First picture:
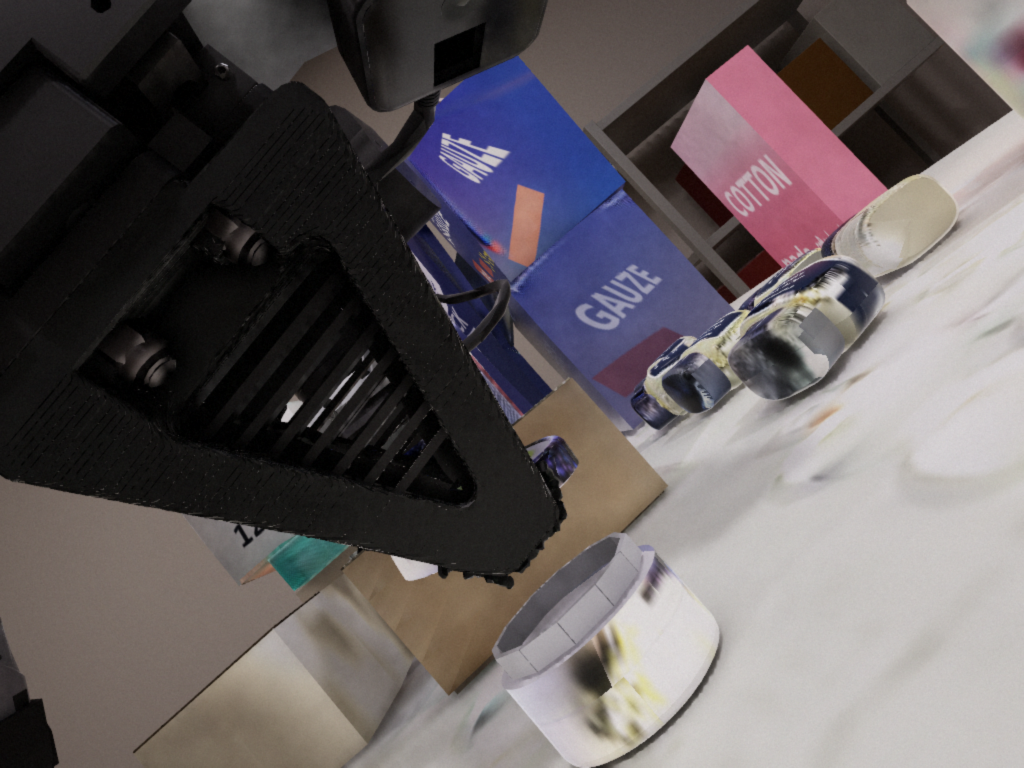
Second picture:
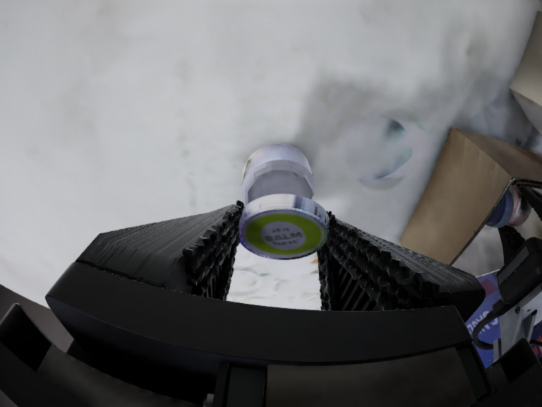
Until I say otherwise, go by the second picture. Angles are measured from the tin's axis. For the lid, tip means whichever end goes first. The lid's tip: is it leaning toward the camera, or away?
toward
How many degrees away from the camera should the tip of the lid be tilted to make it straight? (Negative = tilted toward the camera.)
5.7°
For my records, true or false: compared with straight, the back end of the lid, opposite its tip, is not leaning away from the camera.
False
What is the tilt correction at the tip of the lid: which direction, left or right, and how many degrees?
Left, 7.7°
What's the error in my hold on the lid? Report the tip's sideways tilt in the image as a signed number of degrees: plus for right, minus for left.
7.7°
